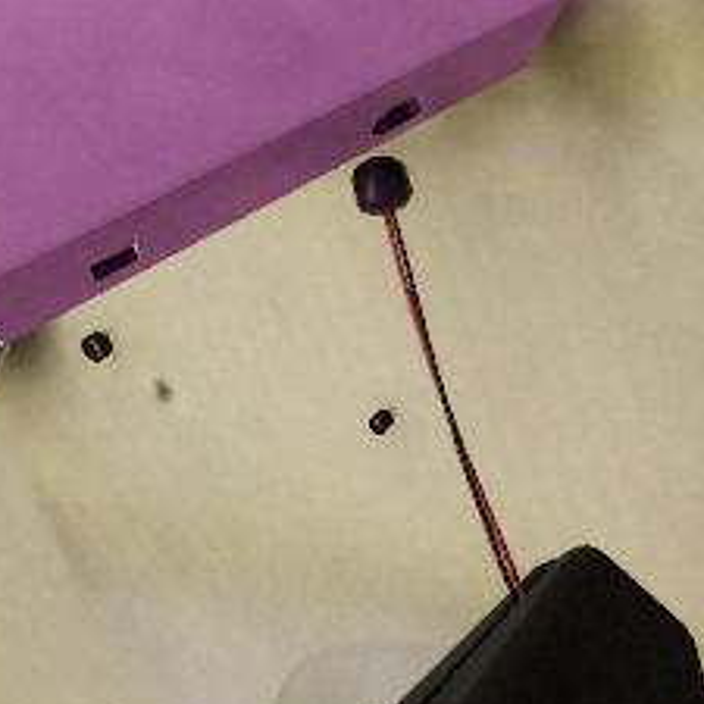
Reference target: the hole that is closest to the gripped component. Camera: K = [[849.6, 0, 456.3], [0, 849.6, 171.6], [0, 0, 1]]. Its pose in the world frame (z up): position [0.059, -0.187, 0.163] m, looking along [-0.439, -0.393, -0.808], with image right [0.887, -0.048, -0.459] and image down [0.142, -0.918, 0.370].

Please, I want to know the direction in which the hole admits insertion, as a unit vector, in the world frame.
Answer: [-0.72, 0.67, -0.20]
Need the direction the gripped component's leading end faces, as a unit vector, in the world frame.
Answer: [-0.58, 0.65, -0.50]
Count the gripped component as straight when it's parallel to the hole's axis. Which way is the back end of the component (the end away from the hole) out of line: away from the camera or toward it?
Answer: Toward it
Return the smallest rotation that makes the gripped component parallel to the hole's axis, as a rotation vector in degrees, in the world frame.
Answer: [12, 14, 4]
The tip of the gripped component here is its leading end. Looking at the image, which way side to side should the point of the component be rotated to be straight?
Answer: Left
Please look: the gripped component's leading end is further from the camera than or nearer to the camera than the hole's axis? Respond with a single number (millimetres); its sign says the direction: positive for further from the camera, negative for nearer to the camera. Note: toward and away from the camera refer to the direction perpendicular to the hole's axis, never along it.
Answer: -1.3
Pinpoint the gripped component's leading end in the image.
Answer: [376, 165]
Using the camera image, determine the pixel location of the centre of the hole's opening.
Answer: [400, 114]
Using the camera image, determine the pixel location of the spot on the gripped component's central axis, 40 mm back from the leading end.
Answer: [496, 534]
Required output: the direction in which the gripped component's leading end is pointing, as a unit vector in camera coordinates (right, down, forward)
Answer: [-0.31, -0.86, 0.40]
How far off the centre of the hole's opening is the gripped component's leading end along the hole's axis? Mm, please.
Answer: 3.7 mm
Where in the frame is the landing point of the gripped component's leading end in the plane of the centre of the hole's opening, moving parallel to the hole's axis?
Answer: [358, 139]
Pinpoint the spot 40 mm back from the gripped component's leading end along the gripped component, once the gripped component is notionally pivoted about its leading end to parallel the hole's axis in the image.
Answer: [595, 475]
